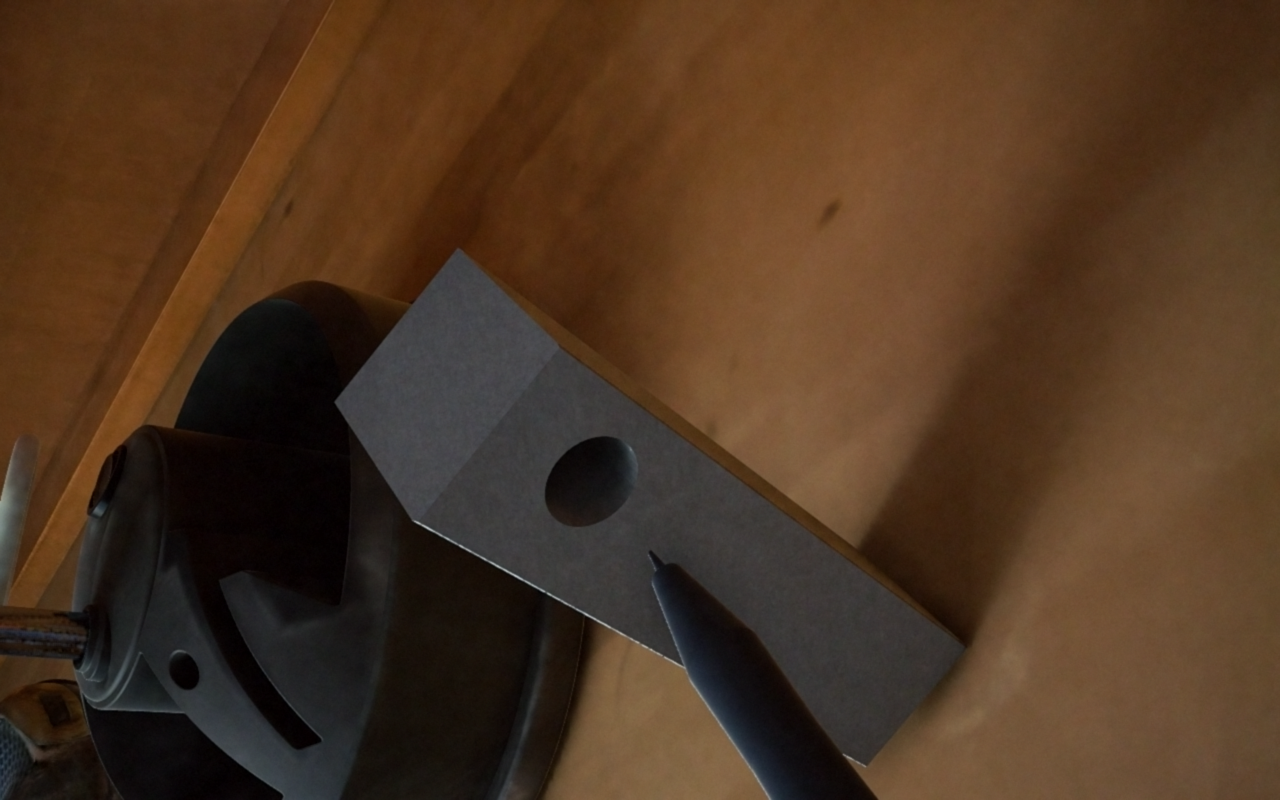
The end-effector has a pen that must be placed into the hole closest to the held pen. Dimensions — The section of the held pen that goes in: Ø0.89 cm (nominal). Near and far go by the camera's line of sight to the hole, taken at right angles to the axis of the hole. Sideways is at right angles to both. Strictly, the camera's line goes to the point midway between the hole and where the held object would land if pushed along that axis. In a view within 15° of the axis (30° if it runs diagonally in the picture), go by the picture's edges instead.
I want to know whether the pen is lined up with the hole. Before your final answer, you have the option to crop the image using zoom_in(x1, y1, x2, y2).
zoom_in(440, 420, 790, 770)
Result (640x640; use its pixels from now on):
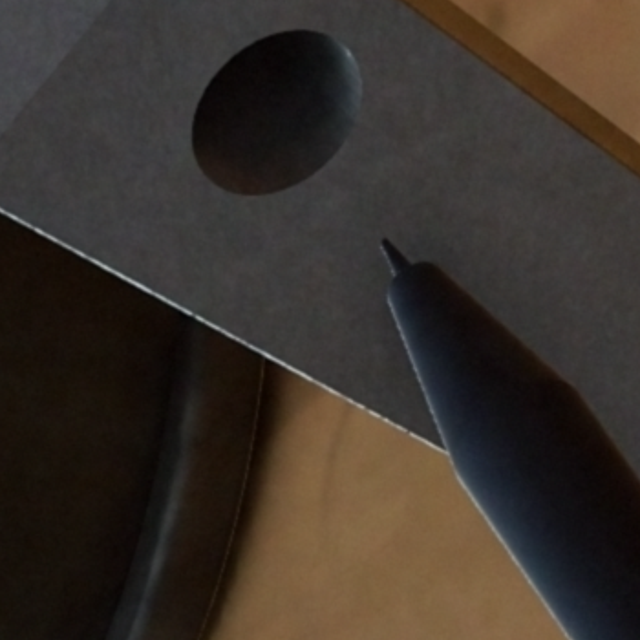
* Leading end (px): (383, 240)
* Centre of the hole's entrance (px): (278, 113)
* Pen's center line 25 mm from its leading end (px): (559, 494)
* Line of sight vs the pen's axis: 46 deg
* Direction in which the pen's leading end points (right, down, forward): [-0.41, -0.50, 0.76]
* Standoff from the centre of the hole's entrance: 10 mm
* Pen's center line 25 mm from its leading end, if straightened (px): (588, 468)
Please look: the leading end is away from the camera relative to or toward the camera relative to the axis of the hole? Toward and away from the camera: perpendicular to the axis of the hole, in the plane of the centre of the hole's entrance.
Away
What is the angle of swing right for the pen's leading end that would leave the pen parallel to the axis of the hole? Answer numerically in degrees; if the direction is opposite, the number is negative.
-5
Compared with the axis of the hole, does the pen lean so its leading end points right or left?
Right
